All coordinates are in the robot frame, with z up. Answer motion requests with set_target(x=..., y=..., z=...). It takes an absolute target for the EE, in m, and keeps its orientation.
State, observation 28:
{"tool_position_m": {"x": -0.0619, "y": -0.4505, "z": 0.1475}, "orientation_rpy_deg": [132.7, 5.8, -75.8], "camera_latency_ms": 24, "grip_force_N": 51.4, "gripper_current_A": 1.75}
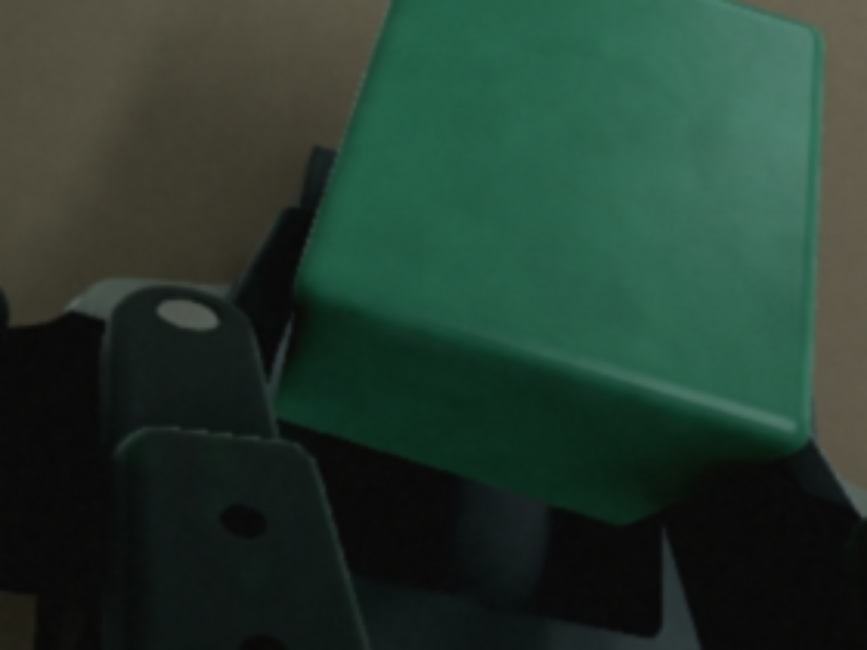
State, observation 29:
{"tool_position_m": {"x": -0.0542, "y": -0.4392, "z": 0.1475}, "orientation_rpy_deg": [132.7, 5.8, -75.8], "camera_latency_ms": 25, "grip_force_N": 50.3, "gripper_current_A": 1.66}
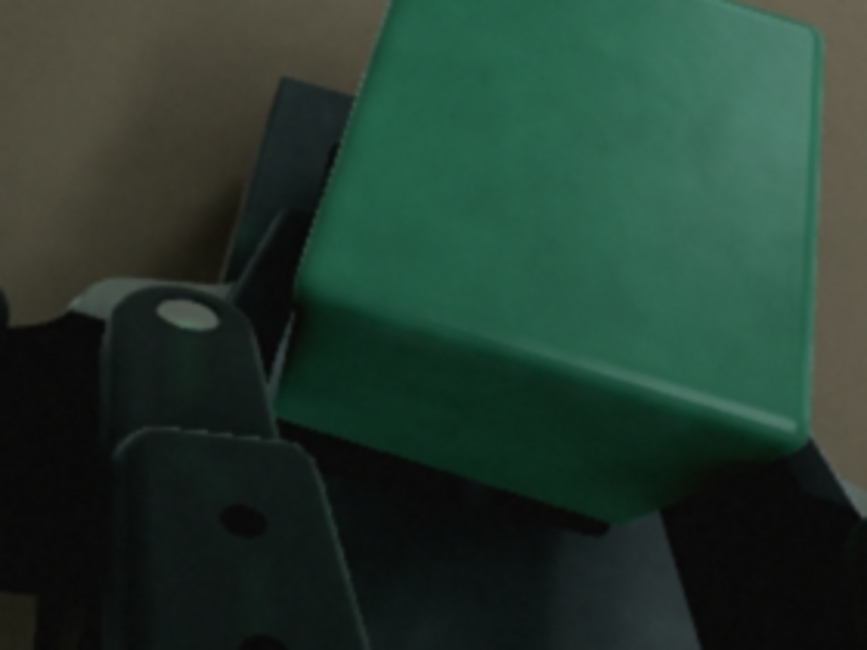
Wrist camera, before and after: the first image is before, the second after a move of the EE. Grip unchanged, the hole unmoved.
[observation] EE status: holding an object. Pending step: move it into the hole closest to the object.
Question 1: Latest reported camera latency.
25 ms
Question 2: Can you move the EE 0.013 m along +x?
set_target(x=-0.0412, y=-0.4392, z=0.1475)
